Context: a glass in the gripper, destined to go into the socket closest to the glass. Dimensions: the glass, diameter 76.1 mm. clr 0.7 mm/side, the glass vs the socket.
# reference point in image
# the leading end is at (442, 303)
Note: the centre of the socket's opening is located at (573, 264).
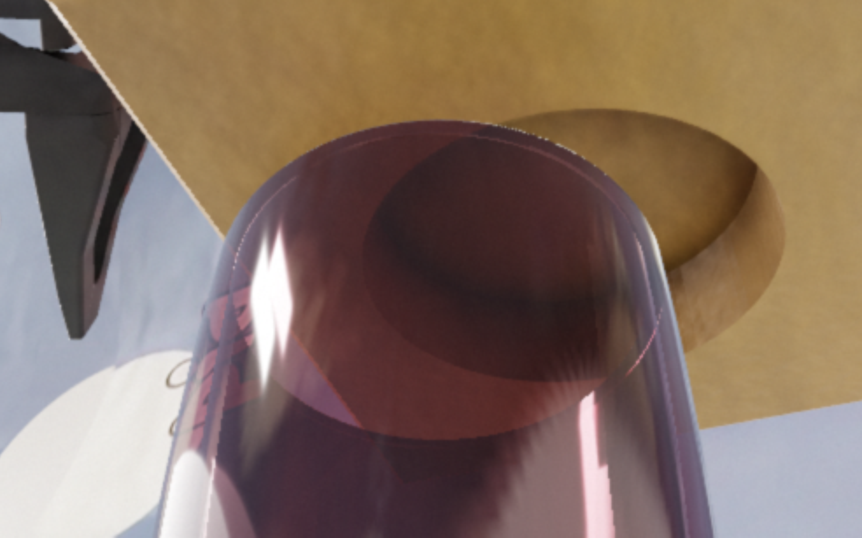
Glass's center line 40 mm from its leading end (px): (438, 507)

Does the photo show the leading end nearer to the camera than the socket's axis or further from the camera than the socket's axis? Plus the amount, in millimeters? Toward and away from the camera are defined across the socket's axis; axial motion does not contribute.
Nearer, 6.6 mm
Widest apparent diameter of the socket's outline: 426 px
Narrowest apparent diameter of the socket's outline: 269 px
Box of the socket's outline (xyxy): [362, 108, 785, 381]
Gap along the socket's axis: 11.8 mm

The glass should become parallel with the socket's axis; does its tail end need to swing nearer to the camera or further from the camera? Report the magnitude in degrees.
Further, 9°

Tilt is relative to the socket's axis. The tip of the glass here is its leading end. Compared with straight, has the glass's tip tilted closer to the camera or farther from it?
Farther from the camera.
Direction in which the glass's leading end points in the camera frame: [-0.03, -0.55, 0.83]
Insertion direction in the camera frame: [-0.04, -0.68, 0.74]
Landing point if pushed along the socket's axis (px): (442, 250)
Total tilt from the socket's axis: 9°
